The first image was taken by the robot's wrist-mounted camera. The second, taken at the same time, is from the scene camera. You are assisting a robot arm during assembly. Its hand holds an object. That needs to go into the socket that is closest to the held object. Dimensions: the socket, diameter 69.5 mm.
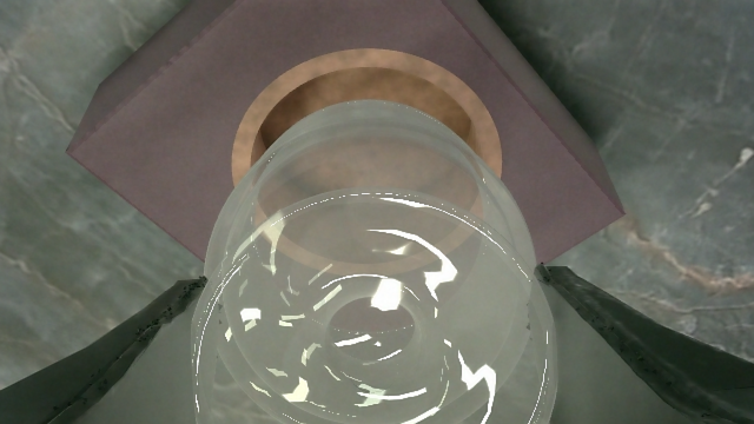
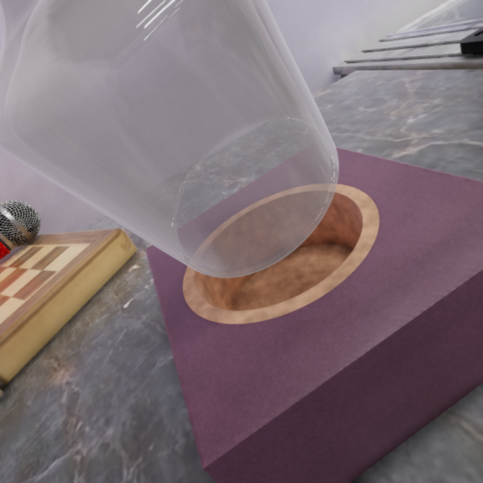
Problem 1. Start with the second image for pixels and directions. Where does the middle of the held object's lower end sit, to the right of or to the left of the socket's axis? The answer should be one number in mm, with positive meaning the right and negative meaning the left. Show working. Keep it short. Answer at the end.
Leading end at (246, 190), socket at (272, 242)
Gap along the axis ≈ 24.1 mm
Pushed straight in, it lands at (272, 240)
Its miss has a component of 0.7 px to the right
Scale that way ≈ 2.55 px/mm
Offset = 0.7 / 2.55 = 0.3 mm
=> 0.3
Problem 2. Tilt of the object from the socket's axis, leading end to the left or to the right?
right
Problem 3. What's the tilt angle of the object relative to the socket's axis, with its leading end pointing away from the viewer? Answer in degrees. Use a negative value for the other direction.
22
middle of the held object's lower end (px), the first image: (369, 222)
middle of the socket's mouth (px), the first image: (367, 173)
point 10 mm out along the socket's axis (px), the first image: (368, 191)
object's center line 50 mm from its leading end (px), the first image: (370, 268)
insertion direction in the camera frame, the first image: [-0.03, -0.58, 0.82]
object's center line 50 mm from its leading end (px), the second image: (149, 84)
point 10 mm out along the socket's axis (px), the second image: (261, 222)
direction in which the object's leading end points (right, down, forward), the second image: [0.51, 0.43, 0.75]
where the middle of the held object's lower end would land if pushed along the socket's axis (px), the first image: (367, 175)
